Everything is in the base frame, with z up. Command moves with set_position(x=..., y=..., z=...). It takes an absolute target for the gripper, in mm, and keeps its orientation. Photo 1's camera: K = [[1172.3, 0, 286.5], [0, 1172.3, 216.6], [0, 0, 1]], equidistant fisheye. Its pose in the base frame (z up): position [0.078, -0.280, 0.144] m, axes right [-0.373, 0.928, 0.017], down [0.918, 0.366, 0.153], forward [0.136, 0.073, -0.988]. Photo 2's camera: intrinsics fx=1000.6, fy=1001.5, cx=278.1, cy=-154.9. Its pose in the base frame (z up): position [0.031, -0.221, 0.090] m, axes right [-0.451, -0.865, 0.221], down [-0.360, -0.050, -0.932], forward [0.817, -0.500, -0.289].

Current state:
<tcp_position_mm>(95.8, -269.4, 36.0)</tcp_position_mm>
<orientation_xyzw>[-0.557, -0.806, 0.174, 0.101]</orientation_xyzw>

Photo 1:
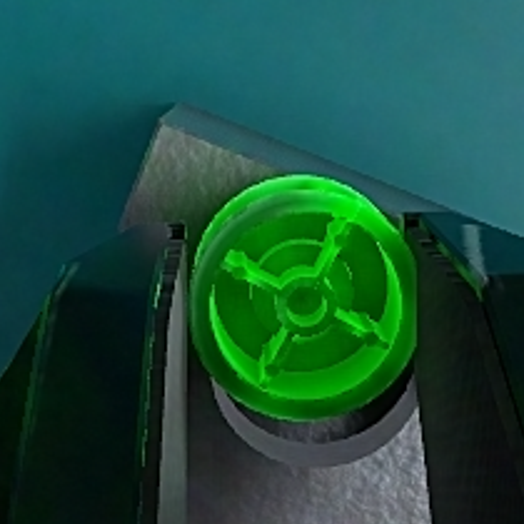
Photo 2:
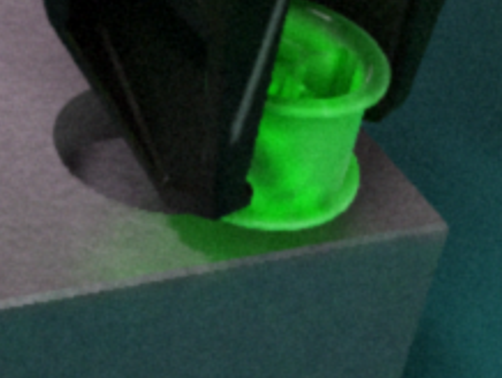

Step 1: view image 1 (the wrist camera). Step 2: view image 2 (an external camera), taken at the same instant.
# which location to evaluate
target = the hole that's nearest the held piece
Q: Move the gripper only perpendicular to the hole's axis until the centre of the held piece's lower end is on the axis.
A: set_position(x=103.9, y=-263.9, z=36.0)
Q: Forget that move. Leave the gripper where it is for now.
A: set_position(x=95.8, y=-269.4, z=36.0)
